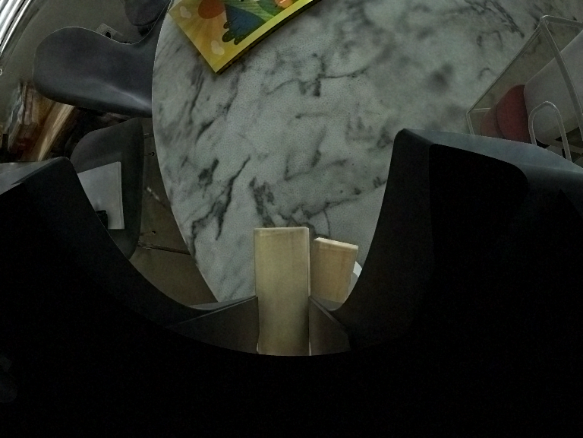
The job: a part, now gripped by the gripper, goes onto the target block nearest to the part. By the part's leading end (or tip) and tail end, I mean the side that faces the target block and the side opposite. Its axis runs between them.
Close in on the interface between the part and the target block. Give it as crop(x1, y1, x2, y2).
crop(200, 150, 470, 420)
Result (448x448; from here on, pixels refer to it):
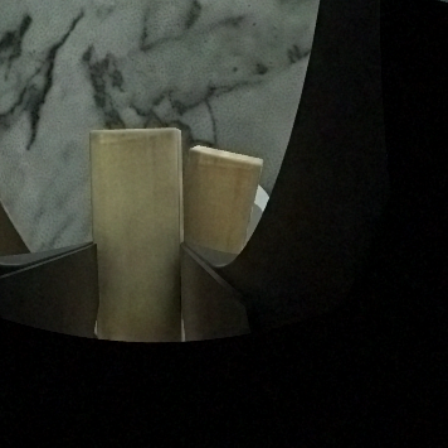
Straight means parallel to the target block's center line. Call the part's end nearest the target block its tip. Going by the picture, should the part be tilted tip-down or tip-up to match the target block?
tip-up
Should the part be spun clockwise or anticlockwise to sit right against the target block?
clockwise
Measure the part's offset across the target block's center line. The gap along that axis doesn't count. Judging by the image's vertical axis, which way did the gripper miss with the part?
Up
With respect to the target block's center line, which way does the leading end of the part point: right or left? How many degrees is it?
Left, 9 degrees
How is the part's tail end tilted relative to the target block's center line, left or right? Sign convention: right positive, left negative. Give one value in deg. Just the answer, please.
9
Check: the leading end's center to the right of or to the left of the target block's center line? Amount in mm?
Left, 14.3 mm
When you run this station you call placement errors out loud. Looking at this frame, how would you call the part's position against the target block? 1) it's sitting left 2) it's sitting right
1
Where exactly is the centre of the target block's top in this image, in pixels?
[201, 264]
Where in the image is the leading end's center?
[143, 254]
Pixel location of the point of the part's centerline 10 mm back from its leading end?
[138, 263]
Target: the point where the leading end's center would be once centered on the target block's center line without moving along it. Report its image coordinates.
[189, 284]
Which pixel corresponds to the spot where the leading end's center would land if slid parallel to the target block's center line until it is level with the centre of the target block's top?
[160, 238]
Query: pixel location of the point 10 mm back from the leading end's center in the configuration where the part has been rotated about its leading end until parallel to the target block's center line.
[132, 265]
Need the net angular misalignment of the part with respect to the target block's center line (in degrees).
11 degrees
